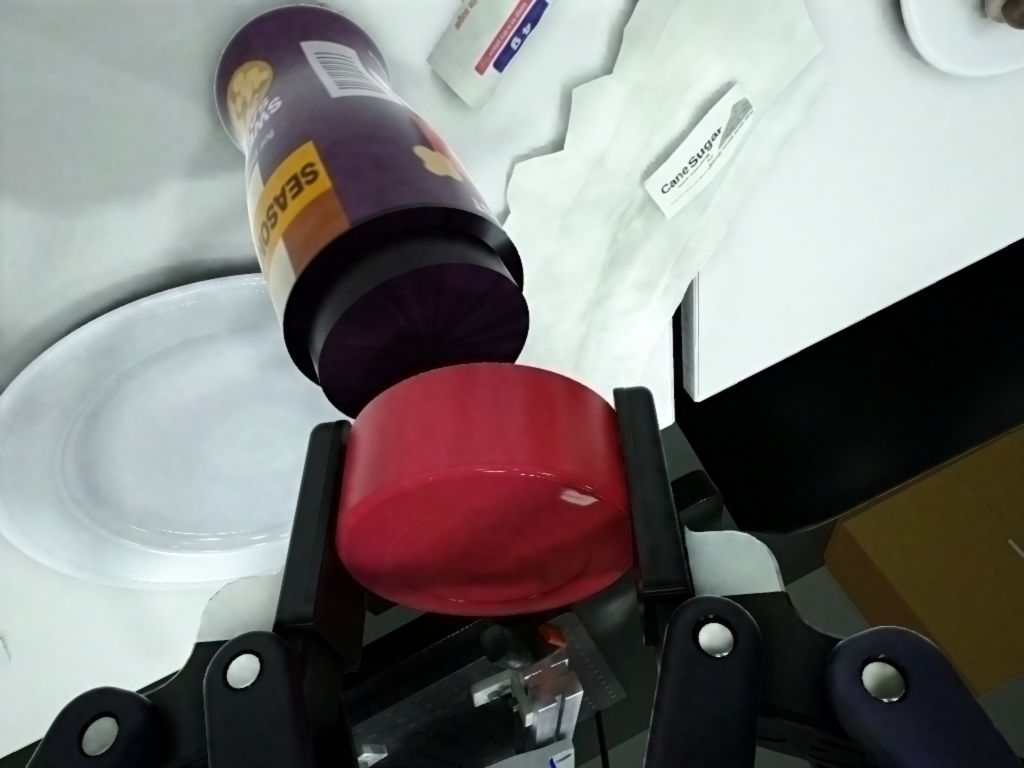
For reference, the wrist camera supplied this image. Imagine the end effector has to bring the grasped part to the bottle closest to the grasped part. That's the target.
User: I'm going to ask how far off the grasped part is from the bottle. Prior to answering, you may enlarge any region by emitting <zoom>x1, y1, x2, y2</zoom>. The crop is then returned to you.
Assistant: <zoom>220, 180, 740, 700</zoom>
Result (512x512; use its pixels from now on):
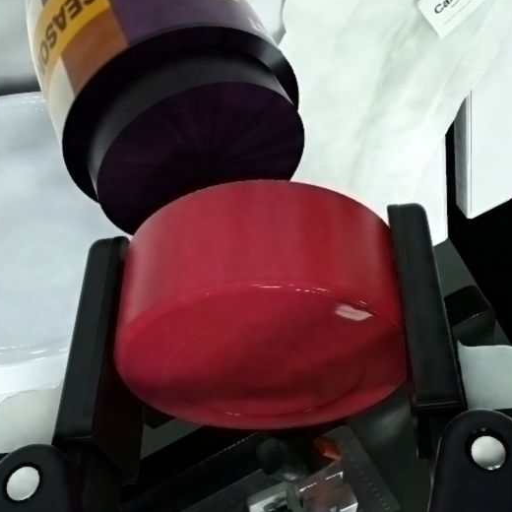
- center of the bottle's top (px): (205, 169)
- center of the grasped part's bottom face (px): (264, 270)
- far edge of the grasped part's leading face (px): (291, 337)
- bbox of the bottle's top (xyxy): [96, 81, 304, 242]
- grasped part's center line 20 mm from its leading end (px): (265, 370)
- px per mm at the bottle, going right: 5.2
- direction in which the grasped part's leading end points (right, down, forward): [-0.03, -0.75, 0.66]
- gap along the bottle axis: 23 mm
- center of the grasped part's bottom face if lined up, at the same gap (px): (247, 257)
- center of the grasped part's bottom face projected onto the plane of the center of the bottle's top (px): (222, 184)
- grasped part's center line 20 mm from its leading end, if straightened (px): (309, 362)
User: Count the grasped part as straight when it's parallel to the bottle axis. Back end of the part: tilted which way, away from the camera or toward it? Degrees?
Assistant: Toward the camera, 6°
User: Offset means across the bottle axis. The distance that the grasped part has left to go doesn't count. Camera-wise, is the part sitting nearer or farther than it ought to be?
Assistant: farther
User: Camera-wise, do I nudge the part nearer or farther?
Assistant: nearer
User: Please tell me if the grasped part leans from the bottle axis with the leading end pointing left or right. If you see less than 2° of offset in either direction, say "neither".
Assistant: right
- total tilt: 21°
